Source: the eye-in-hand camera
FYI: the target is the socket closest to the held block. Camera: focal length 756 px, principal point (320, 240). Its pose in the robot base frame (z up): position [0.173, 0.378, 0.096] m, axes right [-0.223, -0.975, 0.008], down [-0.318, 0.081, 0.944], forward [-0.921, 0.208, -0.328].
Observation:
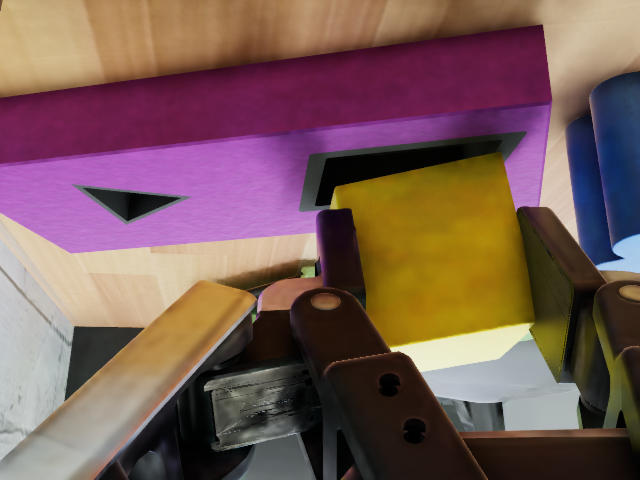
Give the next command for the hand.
Tilt the held block's rear end 7° left and 4° to the far side, pivoting on its leading end. Shift the held block 0.9 mm left and 3.6 mm to the near side. Then push it straight in.
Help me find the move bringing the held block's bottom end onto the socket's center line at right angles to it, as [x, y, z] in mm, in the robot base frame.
[3.7, 0.5, 0.0]
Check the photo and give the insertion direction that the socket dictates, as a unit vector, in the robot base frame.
[0.00, 0.00, -1.00]
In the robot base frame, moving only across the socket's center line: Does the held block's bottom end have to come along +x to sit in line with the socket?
yes
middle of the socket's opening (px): (399, 176)
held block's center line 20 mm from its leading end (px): (418, 272)
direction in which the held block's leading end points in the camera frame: [-0.12, -0.91, 0.40]
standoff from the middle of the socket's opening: 4.2 mm
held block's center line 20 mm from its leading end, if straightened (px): (408, 275)
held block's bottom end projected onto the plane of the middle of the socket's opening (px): (403, 182)
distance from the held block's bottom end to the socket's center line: 3.8 mm
